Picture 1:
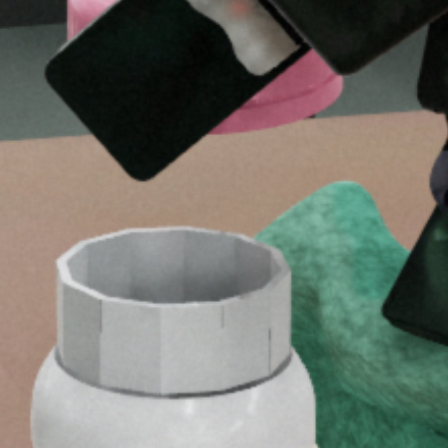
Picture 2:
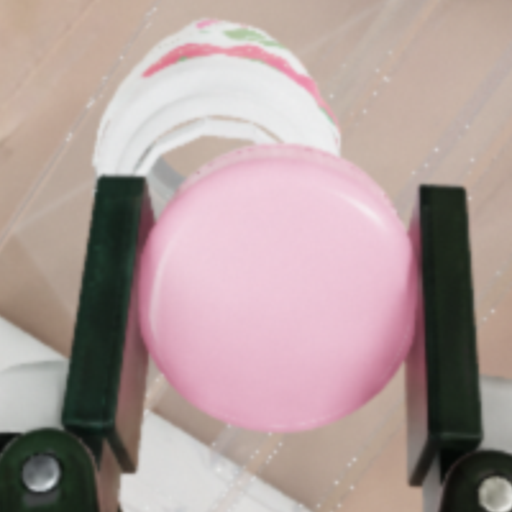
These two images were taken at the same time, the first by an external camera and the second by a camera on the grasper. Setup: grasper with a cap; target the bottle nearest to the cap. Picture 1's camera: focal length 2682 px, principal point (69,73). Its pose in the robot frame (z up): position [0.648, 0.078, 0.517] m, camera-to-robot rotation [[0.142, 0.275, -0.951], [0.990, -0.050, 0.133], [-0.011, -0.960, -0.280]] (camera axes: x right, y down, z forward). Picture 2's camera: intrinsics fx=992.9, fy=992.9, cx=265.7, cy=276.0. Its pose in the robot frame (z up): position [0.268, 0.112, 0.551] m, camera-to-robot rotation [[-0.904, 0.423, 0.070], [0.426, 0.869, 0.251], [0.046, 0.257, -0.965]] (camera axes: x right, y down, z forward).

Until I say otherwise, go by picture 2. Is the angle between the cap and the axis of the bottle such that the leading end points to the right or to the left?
Right
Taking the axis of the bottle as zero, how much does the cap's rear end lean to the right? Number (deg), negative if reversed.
-4
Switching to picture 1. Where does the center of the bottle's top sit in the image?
(173,265)
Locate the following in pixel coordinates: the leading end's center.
(205,83)
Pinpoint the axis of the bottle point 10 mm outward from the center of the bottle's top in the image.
(173,200)
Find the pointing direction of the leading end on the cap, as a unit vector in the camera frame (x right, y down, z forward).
[0.03, 0.94, 0.35]
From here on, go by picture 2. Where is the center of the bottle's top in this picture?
(219,224)
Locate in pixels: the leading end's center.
(279,274)
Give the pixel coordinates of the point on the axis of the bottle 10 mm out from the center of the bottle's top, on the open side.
(219,236)
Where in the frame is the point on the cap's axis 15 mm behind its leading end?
(277,302)
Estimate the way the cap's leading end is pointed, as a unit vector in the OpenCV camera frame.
[0.03, -0.26, 0.97]
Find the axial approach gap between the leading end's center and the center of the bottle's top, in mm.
25.4 mm
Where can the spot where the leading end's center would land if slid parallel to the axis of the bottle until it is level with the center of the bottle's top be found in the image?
(271,237)
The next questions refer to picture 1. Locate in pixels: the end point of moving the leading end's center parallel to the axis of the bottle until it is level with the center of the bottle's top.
(205,246)
